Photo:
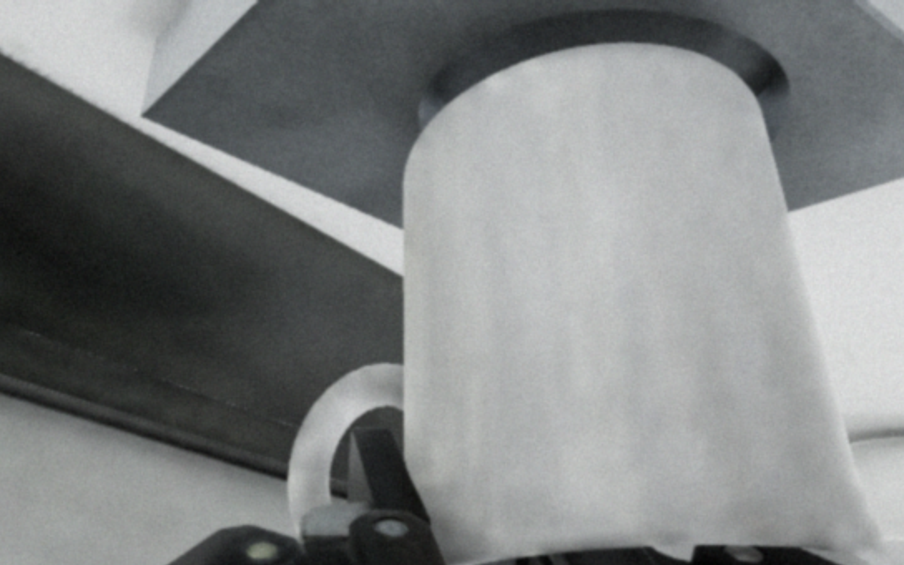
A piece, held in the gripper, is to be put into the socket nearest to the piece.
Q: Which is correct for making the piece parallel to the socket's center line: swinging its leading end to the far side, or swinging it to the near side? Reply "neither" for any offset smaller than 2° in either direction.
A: near side
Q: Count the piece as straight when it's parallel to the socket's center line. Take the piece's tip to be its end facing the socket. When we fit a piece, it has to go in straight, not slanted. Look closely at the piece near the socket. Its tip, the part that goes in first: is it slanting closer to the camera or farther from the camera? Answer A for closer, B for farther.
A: B
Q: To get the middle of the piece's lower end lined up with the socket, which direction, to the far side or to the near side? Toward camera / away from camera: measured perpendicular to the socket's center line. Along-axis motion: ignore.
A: far side
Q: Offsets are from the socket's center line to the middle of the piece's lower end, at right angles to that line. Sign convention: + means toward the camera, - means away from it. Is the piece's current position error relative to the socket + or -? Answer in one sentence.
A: The error is +.
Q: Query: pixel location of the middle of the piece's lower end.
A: [570, 148]
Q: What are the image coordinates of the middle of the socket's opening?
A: [592, 123]
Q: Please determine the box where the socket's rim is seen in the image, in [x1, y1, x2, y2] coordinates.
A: [419, 9, 791, 203]
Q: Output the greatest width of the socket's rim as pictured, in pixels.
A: 373 px
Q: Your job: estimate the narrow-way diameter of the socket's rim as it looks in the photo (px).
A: 193 px
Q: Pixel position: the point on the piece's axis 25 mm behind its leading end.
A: [585, 266]
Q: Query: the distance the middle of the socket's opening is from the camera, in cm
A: 19.7 cm
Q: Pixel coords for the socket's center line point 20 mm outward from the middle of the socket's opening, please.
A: [585, 217]
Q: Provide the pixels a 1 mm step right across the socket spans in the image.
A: 5.4
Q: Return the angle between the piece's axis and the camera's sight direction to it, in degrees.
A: 56°
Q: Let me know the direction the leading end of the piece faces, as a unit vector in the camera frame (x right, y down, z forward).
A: [0.01, -0.94, 0.35]
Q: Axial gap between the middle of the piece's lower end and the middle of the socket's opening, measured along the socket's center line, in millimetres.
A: 8.2 mm
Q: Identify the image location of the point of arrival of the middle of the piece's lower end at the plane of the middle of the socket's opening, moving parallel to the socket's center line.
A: [574, 110]
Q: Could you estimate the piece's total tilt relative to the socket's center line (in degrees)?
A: 10°
